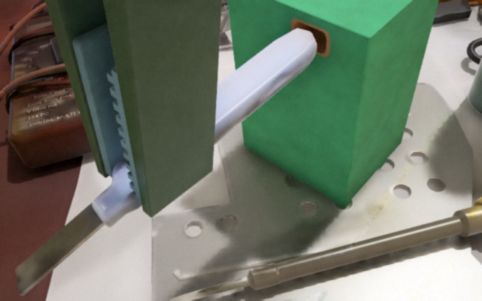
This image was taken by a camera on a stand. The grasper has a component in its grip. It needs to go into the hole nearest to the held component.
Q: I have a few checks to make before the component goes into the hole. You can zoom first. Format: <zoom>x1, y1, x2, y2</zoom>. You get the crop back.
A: <zoom>210, 0, 360, 150</zoom>
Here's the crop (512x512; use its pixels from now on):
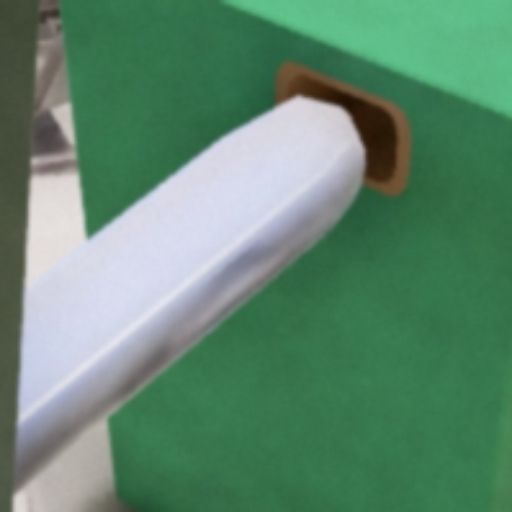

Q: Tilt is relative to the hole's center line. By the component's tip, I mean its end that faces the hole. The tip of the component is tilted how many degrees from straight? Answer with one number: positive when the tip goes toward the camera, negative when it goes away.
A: +2°

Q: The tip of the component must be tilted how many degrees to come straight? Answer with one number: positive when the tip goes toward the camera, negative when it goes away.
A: -2°

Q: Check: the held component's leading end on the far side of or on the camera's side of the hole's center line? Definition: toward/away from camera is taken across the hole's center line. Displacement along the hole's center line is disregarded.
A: camera's side

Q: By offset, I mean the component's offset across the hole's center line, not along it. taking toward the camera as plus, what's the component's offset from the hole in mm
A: +0.6 mm

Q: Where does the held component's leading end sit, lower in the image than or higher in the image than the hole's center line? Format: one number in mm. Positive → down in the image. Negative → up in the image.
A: -0.1

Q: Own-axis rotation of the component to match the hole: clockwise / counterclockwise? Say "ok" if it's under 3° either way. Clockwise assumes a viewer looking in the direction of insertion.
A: counterclockwise

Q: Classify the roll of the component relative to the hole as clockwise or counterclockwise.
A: clockwise

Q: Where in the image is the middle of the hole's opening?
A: (340, 128)

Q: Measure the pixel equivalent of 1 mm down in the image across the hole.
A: 9.5

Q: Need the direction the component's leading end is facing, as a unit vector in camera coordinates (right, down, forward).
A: [0.68, -0.60, 0.42]

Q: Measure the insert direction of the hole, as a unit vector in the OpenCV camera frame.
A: [0.67, -0.60, 0.45]

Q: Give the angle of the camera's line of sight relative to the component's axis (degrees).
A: 50°

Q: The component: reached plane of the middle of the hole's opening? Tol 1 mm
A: yes

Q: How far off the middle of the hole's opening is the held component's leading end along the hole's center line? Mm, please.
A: 0.7 mm

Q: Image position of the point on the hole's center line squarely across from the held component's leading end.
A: (336, 132)

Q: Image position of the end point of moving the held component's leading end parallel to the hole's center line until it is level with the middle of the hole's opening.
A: (343, 125)
